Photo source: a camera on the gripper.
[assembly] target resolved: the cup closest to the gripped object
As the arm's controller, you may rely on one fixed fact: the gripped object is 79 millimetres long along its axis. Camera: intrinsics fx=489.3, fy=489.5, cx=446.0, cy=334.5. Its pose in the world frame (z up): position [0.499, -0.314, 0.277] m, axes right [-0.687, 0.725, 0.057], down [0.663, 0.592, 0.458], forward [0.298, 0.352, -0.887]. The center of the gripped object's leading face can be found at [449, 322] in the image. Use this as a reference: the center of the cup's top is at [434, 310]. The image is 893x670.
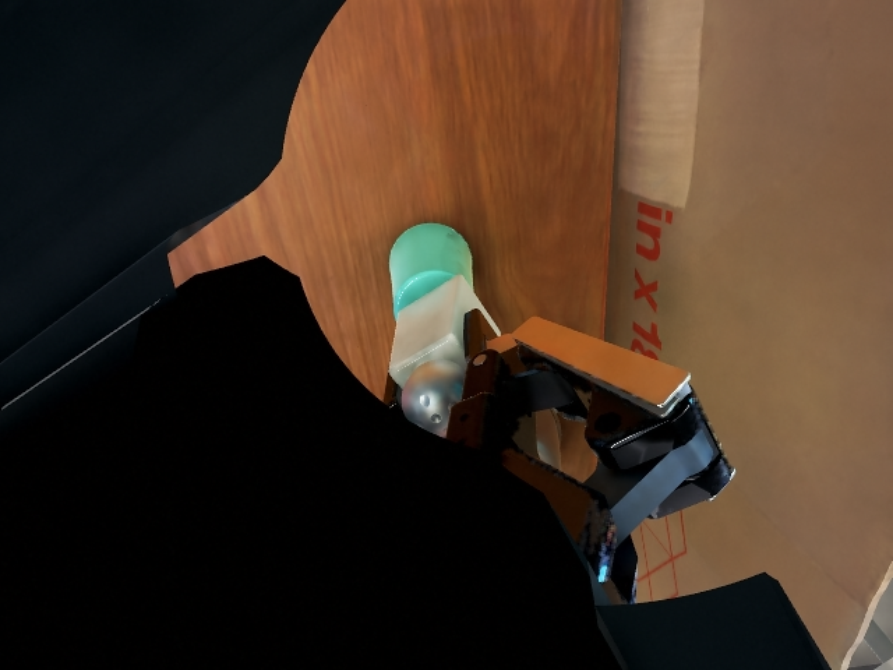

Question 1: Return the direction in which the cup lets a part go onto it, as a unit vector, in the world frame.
[0.00, 0.00, -1.00]
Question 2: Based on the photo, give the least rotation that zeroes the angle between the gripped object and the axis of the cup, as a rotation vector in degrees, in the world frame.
[-7, -3, 0]
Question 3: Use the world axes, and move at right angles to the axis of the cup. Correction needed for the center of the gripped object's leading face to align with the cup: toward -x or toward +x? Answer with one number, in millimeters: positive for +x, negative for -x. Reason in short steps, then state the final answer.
Move to the right ≈ -6.4 mm, along [-0.76, 0.65, 0.00]
Move away from the viewer ≈ -4.6 mm, along [0.65, 0.76, 0.00]
x: -6.4 × -0.76 + -4.6 × 0.65 = 1.9 mm
Answer: 1.9
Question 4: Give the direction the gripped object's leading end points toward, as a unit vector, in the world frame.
[-0.05, 0.12, -0.99]
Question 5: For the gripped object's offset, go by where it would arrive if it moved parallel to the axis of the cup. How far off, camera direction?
4.6 mm too far from the camera.
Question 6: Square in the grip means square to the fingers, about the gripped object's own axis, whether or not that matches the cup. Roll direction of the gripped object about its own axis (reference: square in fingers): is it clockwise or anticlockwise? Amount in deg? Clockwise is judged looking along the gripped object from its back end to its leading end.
1° anticlockwise
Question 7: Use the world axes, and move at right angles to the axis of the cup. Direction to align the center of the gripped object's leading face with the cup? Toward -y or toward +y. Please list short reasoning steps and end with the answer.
Move to the right ≈ -6.4 mm, along [-0.76, 0.65, 0.00]
Move away from the viewer ≈ -4.6 mm, along [0.65, 0.76, 0.00]
y: -6.4 × 0.65 + -4.6 × 0.76 = -7.7 mm
Answer: -y
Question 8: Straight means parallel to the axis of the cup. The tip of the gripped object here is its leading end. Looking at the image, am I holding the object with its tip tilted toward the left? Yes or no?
No
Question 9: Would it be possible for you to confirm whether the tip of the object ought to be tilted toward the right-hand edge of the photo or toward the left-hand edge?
It ought to be tilted toward the left-hand edge.
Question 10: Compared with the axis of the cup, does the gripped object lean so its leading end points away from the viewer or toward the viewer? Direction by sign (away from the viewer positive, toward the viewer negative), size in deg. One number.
3
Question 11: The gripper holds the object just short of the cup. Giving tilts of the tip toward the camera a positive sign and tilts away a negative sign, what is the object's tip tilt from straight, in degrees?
-3°
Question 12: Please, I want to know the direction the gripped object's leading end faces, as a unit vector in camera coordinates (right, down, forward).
[0.06, -0.41, 0.91]
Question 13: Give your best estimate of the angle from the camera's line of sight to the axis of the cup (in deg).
24
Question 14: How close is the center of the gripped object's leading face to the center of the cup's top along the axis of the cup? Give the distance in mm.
5.2 mm
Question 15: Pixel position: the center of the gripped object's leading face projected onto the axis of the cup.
[435, 315]
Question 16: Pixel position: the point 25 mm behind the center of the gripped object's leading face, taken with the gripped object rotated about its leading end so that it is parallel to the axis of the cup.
[453, 348]
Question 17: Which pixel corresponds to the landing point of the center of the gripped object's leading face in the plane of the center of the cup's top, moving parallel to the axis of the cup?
[449, 317]
